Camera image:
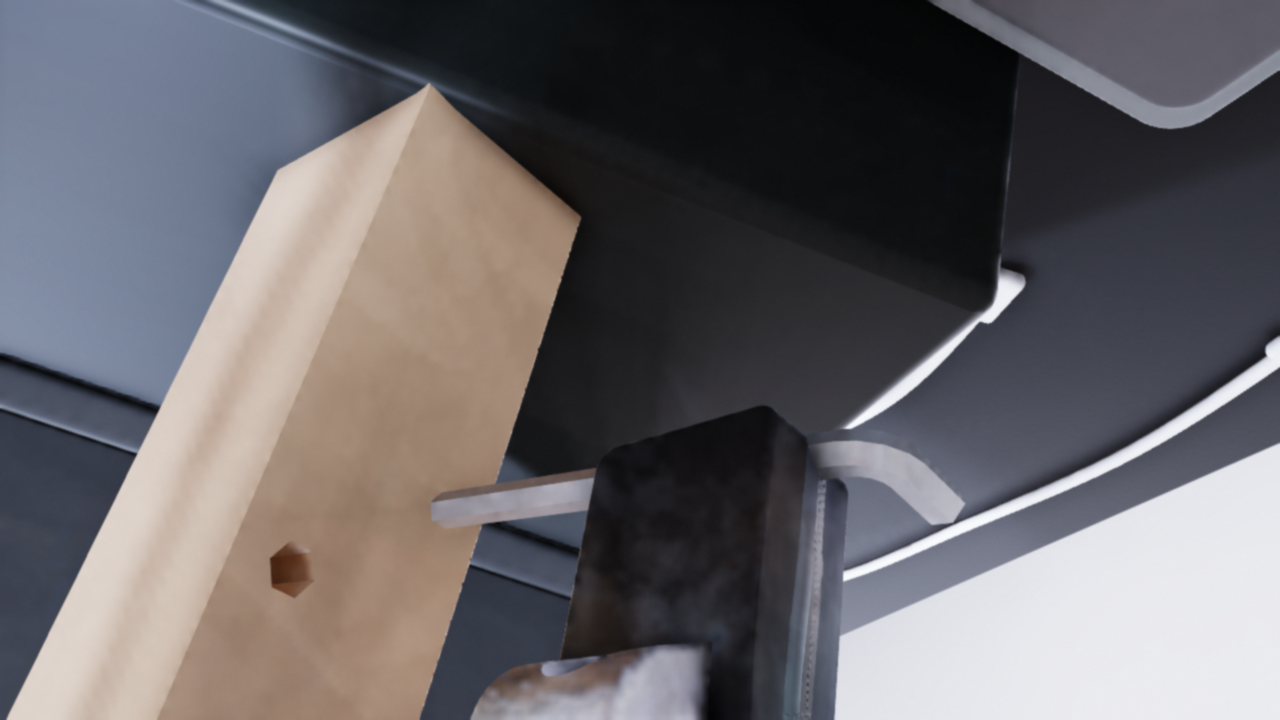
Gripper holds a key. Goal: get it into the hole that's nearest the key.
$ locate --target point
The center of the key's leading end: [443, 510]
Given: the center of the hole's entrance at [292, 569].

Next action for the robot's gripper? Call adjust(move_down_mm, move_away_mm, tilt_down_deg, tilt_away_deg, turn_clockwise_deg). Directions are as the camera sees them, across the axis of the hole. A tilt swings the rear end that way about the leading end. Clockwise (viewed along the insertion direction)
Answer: adjust(4.9, -1.8, 0, -3, 0)
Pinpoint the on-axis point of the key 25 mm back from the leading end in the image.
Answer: [595, 489]
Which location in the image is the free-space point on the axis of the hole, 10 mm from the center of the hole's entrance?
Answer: [332, 564]
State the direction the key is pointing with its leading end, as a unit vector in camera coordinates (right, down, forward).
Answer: [-0.76, 0.17, 0.62]
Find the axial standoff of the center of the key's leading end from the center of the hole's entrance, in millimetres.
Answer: 32.3 mm
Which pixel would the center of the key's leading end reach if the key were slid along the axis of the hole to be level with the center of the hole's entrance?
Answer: [300, 532]
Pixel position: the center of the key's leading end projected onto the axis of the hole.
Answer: [435, 552]
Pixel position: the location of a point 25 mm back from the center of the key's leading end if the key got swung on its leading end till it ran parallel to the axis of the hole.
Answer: [586, 488]
